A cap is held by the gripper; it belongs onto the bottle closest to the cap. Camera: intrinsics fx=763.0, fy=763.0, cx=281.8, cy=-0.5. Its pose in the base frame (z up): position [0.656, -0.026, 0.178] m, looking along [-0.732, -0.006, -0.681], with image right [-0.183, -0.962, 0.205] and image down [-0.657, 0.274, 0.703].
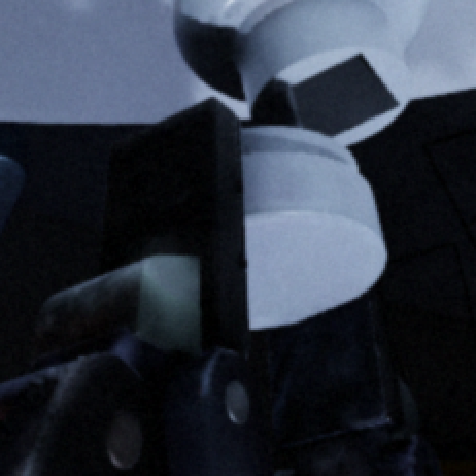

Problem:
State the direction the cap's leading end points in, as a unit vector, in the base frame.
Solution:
[-0.04, -0.07, -1.00]
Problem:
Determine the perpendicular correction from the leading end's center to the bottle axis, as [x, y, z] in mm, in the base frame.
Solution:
[-2.9, -17.5, 0.0]
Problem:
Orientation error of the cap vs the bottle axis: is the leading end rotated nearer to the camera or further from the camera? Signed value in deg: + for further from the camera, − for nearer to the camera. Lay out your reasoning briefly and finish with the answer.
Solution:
If it were straight, the cap would be seen about 60° from end-on
It's seen about 58° from end-on
Its rear end leans 60 - 58 = 2° nearer to the camera, so its leading end points further from the camera
So: +2
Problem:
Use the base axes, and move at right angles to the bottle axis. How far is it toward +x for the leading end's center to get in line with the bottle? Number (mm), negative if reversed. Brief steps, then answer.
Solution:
Move to the right ≈ 17.6 mm, along [-0.03, -1.00, 0.00]
Move further from the camera ≈ 2.3 mm, along [-1.00, 0.03, 0.00]
x: 17.6 × -0.03 + 2.3 × -1.0 = -2.8 mm
So: -2.8
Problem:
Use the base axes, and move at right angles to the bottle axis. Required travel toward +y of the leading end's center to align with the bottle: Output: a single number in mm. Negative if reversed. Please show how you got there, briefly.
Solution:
Move to the right ≈ 17.6 mm, along [-0.03, -1.00, 0.00]
Move further from the camera ≈ 2.3 mm, along [-1.00, 0.03, 0.00]
y: 17.6 × -1.0 + 2.3 × 0.03 = -17.5 mm
So: -17.5
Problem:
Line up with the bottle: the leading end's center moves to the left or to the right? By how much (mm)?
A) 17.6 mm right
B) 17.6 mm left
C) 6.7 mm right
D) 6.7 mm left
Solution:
A
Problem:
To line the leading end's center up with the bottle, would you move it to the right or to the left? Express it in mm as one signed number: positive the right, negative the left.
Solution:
+17.6
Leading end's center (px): (256, 189)
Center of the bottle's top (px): (332, 103)
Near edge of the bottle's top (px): (323, 51)
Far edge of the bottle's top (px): (340, 147)
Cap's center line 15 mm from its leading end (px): (265, 269)
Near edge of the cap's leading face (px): (235, 129)
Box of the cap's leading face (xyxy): [151, 126, 357, 241]
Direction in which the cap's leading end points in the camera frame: [-0.13, -0.70, 0.71]
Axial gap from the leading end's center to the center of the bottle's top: 14.9 mm
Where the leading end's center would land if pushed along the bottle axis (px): (241, 120)
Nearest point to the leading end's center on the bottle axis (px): (353, 169)
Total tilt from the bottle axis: 5°
